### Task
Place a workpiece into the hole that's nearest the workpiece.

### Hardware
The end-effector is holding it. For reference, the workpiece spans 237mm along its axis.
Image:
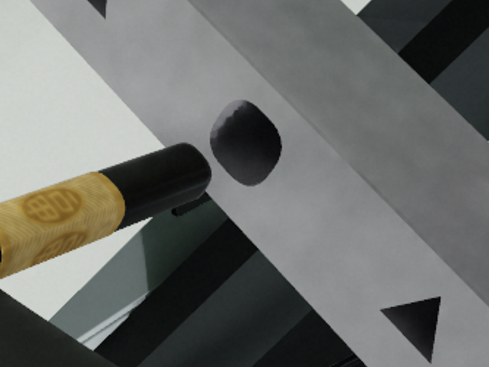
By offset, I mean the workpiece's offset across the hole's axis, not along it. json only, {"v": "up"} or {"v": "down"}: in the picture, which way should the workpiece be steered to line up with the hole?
{"v": "up"}
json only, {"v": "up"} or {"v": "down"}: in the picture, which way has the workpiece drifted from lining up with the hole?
{"v": "down"}
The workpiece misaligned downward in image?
Yes
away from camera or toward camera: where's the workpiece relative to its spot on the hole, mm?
away from camera, 2.6 mm
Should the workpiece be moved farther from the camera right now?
No
